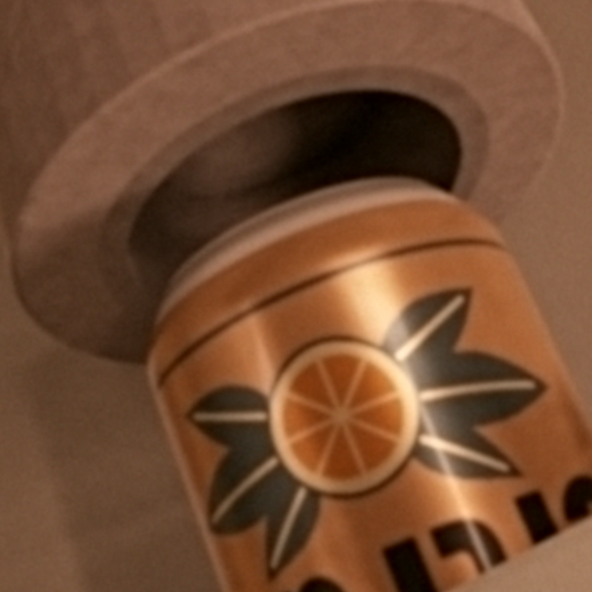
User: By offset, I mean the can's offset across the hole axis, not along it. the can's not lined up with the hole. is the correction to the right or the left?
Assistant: to the right
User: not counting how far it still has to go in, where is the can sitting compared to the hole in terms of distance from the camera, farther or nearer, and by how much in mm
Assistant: nearer, 6.8 mm
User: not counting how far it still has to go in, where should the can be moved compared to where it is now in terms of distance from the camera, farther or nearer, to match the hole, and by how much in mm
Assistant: farther, 6.8 mm
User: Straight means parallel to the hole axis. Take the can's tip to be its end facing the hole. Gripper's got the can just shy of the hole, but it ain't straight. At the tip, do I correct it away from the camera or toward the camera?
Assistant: Away
